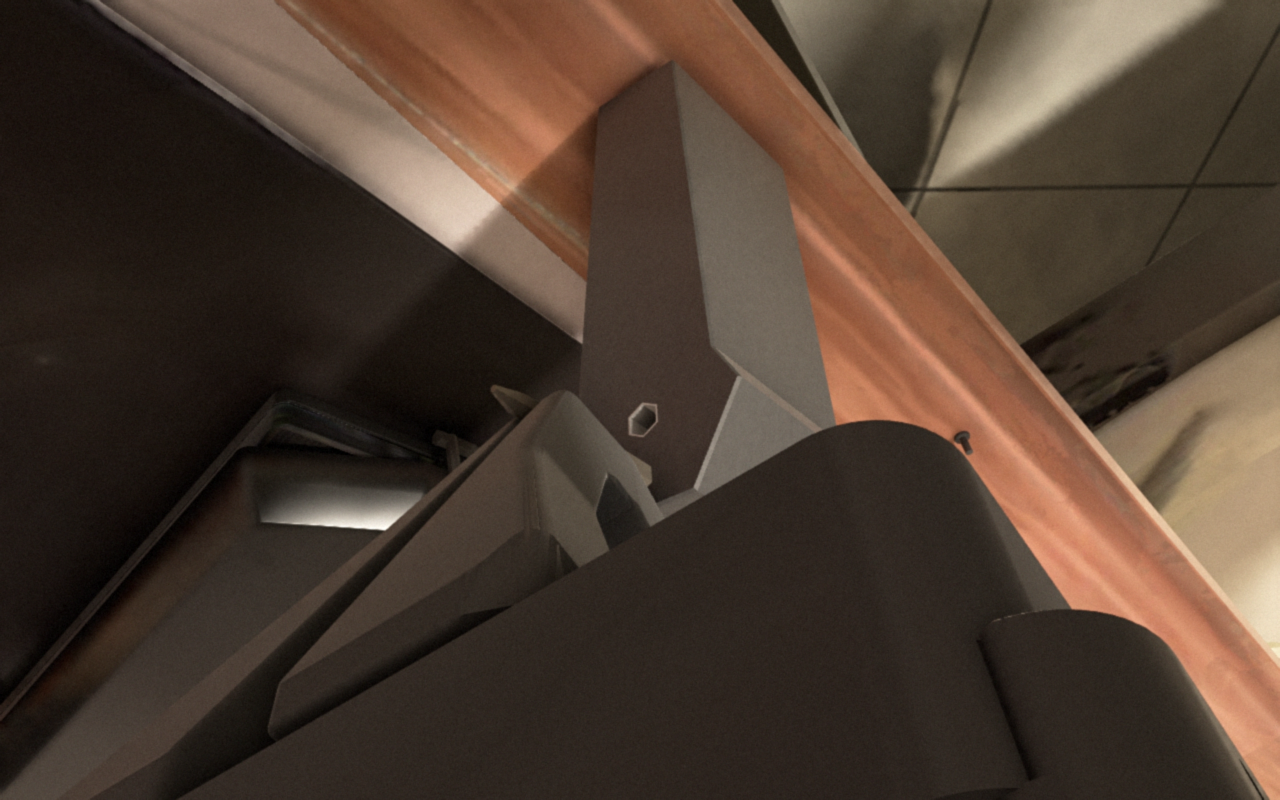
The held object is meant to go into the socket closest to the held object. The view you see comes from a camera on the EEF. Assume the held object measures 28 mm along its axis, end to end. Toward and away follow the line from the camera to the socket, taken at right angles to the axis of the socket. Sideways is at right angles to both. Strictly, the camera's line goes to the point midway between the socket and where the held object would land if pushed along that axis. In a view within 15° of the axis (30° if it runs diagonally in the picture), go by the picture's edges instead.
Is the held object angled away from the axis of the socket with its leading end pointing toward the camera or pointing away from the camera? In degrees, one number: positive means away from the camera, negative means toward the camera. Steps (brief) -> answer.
Leading end at [639, 479]
20 mm back along its center line: [538, 416]
If it were straight, that would be at [534, 415]
The difference has a component of 4.6 px toward the camera
At about 4.99 px/mm, that's 4.6 / 4.99 = 0.9 mm
Its tail end leans asin(0.9 / 20) = 3° that way, so its leading end points away from the camera
Final answer: 3
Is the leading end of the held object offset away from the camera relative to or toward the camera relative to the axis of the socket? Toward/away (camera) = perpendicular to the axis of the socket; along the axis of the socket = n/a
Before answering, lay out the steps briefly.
Leading end at [639, 479], socket at [642, 419]
Gap along the axis ≈ 3.0 mm
Pushed straight in, it lands at [654, 487]
Its miss has a component of 46.0 px toward the camera
Scale that way ≈ 4.95 px/mm
Offset = 46.0 / 4.95 = 9.3 mm
Final answer: Toward
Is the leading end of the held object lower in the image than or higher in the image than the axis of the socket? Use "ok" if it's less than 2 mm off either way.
Lower
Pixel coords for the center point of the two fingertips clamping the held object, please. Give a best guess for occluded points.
[571, 441]
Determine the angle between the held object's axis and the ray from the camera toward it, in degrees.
45°
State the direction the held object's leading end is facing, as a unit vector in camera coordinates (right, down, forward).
[0.60, 0.42, 0.68]
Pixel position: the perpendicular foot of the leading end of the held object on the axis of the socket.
[628, 410]
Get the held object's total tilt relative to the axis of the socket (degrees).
3°
